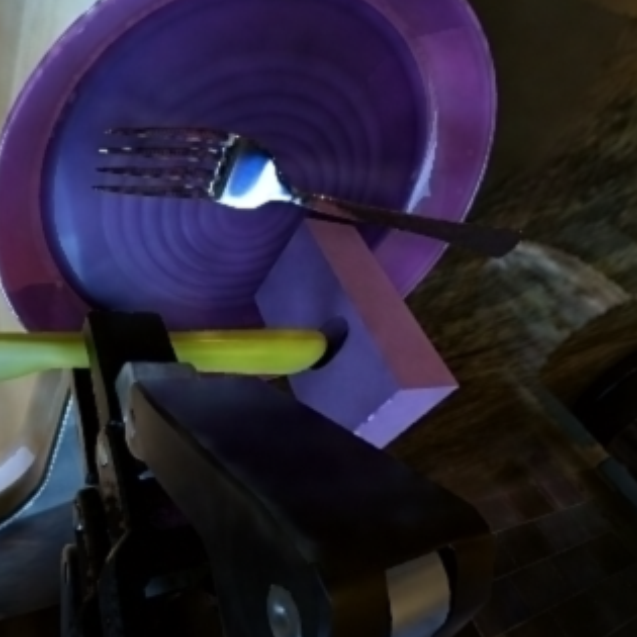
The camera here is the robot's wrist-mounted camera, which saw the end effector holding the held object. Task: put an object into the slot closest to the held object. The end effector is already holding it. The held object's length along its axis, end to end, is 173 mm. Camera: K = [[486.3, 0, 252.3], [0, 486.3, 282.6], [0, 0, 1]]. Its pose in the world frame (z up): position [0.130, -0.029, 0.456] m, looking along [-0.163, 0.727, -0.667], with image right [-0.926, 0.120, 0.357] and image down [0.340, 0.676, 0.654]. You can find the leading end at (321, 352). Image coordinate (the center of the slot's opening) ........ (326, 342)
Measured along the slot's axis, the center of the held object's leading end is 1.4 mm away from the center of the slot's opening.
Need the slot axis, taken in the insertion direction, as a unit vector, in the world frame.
[-0.85, 0.52, 0.00]
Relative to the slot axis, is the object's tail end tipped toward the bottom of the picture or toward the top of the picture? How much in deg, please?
up, 1 deg
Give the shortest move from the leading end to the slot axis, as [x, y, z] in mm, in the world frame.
[-1.8, -2.9, -1.4]
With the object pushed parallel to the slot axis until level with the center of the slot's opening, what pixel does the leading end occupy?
(323, 352)
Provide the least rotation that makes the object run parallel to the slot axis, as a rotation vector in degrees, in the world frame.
[-1, -1, 0]
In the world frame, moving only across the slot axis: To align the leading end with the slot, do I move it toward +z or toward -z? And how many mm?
-z, 1 mm
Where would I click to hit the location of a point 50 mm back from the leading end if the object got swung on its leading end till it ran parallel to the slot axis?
(198, 353)
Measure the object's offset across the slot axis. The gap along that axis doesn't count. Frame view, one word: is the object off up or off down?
down
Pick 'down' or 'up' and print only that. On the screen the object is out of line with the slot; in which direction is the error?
down
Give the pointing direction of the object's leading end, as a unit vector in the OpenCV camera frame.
[0.86, 0.08, 0.50]
